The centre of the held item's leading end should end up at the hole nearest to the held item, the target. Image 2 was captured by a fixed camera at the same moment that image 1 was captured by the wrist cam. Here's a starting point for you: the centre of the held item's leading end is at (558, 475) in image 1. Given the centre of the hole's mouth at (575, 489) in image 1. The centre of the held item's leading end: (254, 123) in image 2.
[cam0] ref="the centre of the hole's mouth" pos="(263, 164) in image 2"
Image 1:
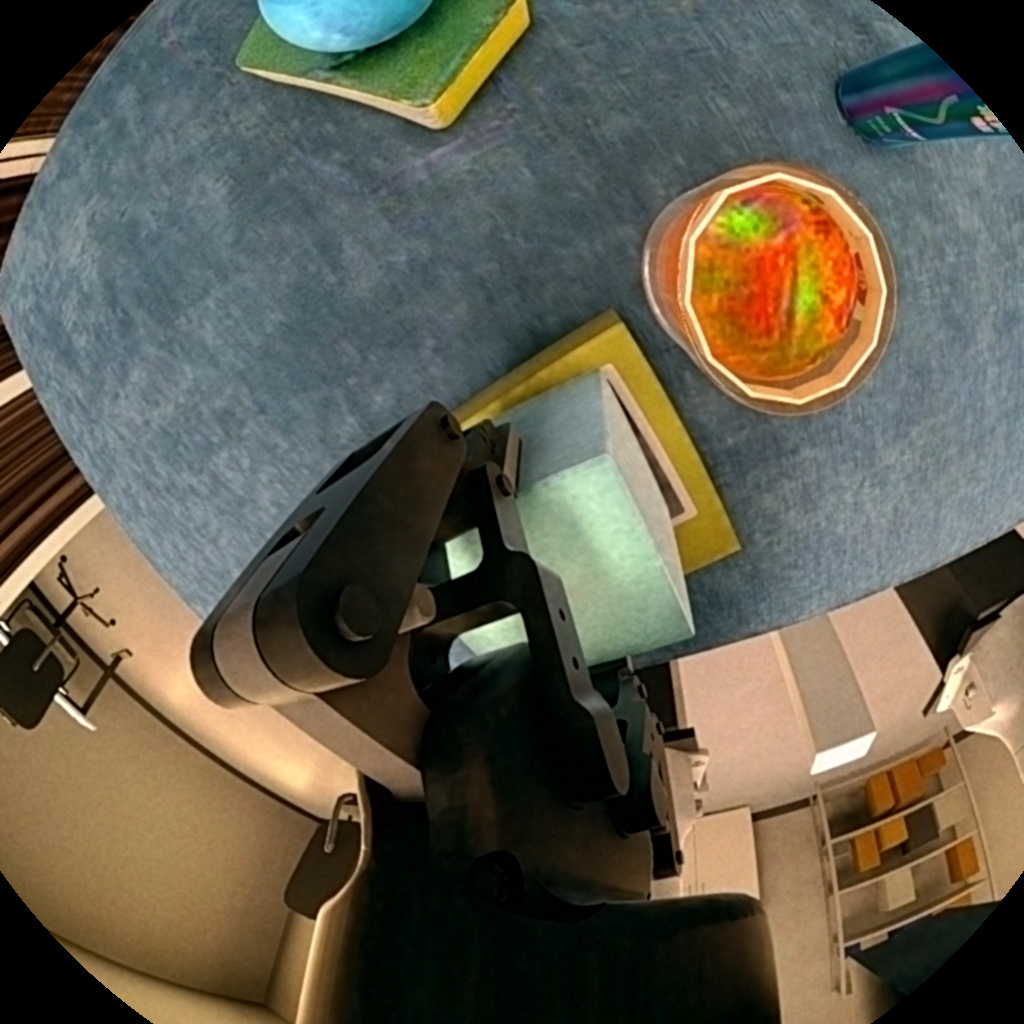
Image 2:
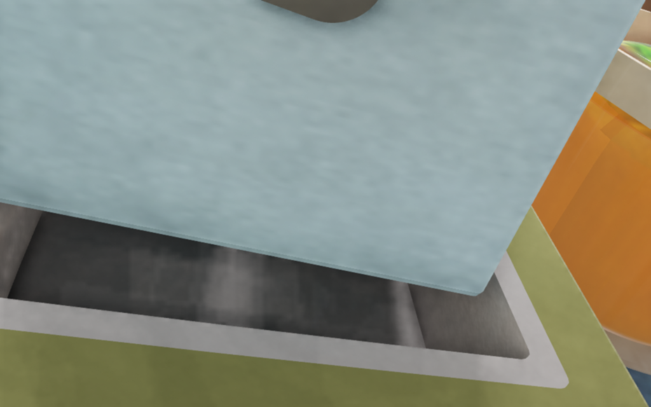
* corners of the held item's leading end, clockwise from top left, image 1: (441, 444), (598, 363), (667, 508), (526, 561)
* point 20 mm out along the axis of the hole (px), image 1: (575, 516)
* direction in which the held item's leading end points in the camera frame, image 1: [0.13, -0.58, 0.81]
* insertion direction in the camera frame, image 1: [0.12, -0.57, 0.81]
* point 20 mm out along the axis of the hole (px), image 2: (292, 55)
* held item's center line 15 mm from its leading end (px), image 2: (272, 45)
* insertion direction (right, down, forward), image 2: [-0.27, 0.78, 0.56]
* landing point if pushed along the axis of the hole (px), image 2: (252, 130)
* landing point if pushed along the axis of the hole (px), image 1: (558, 474)
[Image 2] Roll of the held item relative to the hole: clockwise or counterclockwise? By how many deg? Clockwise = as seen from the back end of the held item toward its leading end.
5° clockwise
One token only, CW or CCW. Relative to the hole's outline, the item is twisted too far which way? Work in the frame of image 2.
CW
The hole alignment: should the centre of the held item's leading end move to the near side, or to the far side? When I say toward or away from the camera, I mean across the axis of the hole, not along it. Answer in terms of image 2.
near side
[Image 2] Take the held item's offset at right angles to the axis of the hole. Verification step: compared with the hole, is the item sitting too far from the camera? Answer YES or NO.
YES
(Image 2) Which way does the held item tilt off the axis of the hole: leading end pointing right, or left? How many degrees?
1° right
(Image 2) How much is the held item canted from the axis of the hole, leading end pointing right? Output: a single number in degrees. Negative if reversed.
1
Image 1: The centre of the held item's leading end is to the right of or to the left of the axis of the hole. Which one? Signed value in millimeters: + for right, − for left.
-7.1
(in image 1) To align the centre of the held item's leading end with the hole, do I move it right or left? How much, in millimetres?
7.1 mm right
